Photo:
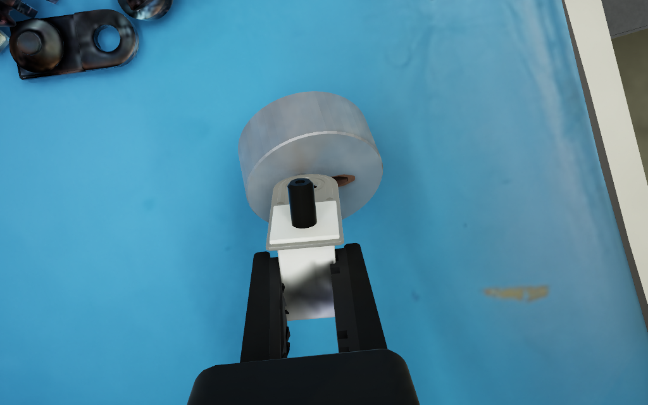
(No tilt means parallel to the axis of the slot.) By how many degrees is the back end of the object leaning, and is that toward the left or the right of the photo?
6°, toward the left.
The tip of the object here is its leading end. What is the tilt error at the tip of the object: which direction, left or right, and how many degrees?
Right, 6°
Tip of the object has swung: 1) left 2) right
2
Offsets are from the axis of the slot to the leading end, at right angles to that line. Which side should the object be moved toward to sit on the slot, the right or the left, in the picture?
right
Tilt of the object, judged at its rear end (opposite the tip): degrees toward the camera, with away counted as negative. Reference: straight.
27°
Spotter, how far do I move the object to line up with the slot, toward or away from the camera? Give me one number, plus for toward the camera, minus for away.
-5.7 mm
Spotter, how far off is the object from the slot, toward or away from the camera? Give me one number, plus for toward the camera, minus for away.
+5.7 mm
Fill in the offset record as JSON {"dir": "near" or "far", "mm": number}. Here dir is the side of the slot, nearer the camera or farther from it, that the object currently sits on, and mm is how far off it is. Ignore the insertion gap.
{"dir": "near", "mm": 5.7}
